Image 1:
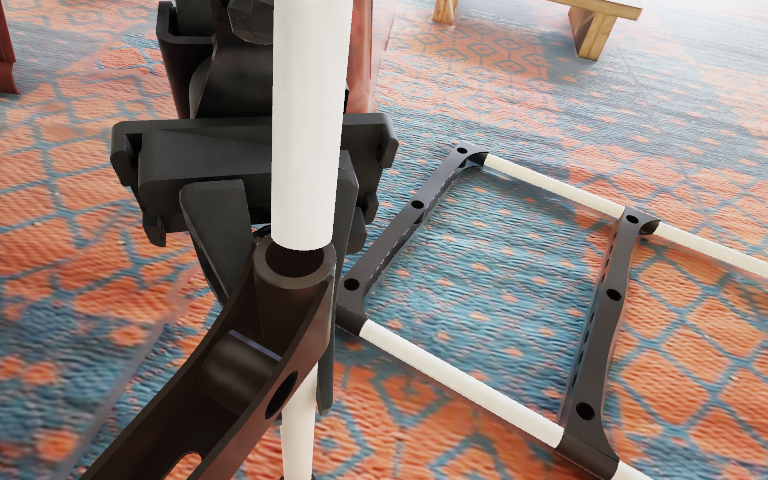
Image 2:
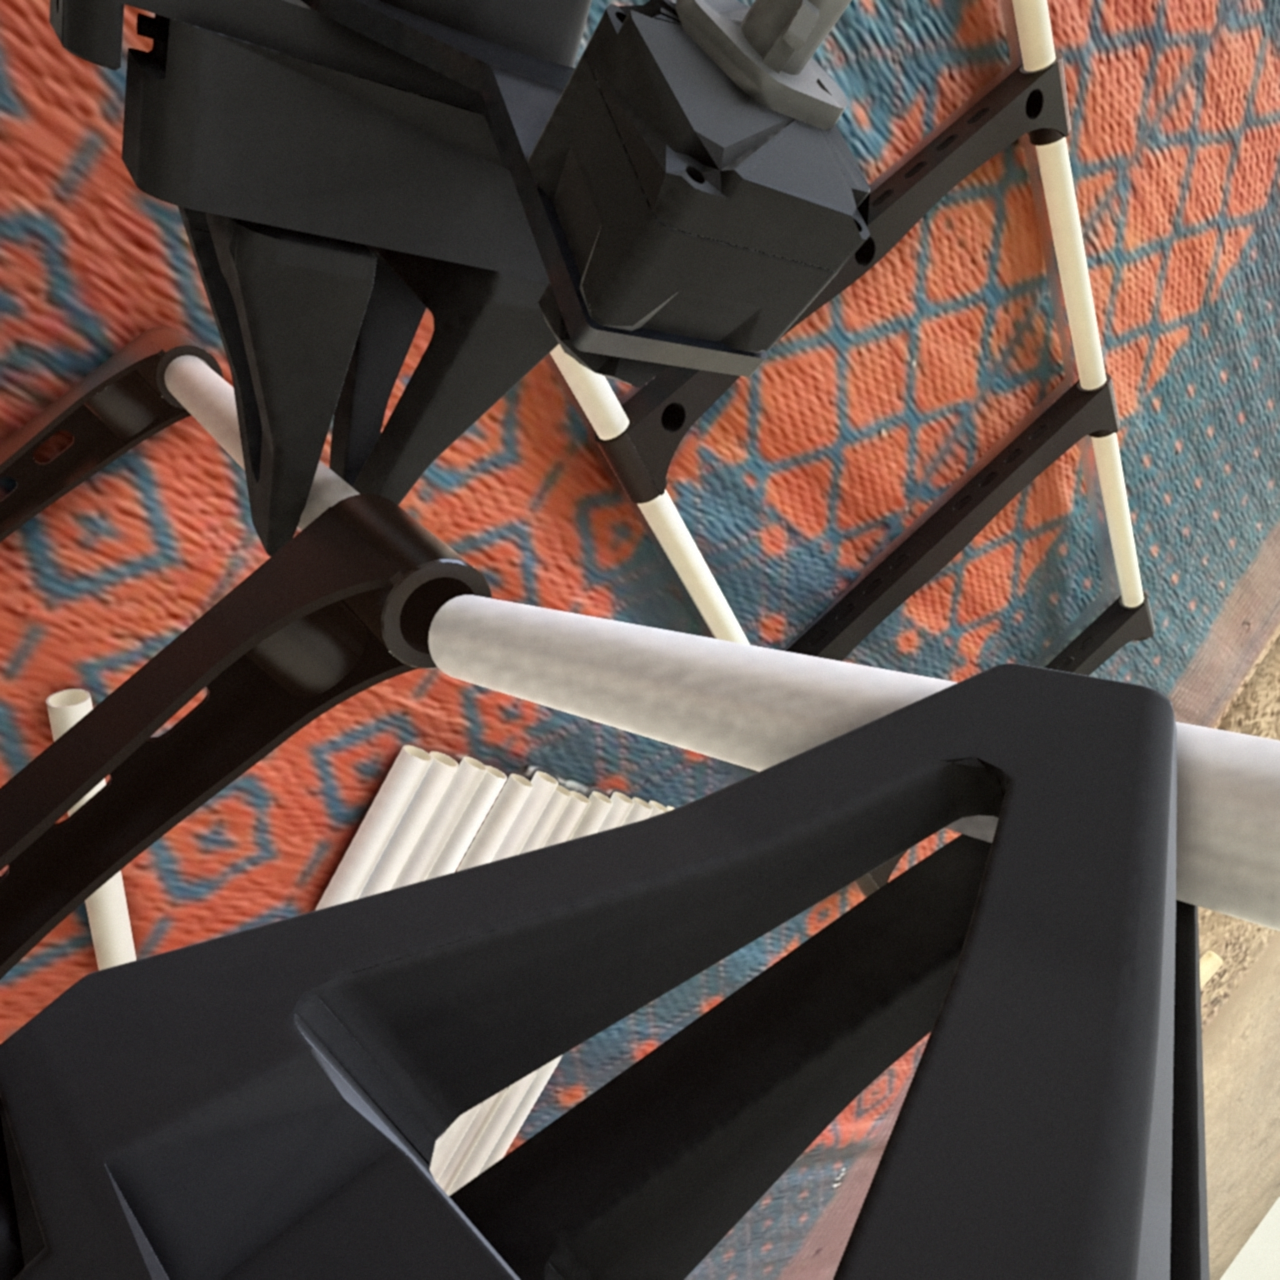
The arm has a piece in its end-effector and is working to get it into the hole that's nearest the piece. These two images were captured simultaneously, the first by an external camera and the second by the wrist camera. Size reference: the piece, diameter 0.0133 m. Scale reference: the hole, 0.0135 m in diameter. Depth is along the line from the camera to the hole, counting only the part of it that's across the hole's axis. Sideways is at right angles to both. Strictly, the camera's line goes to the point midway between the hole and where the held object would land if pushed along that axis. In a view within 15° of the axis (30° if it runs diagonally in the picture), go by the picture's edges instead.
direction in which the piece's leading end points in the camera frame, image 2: [-0.66, -0.13, 0.74]
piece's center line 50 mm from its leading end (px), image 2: [685, 690]
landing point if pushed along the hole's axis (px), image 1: [301, 256]
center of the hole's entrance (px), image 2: [439, 615]
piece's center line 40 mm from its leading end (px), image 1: [311, 40]
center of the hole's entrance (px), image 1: [295, 255]
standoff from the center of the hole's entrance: 7 mm
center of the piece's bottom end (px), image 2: [466, 637]
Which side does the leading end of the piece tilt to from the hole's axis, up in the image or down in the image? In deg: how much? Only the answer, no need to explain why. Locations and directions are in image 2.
down, 15°
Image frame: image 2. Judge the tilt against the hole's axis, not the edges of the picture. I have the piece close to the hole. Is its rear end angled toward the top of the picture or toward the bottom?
Top
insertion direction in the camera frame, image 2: [-0.56, -0.40, 0.73]
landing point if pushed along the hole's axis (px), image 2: [447, 619]
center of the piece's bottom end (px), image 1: [301, 234]
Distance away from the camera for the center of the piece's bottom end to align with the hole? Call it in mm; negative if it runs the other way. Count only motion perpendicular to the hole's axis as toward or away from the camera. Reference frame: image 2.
-2
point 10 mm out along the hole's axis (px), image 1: [294, 224]
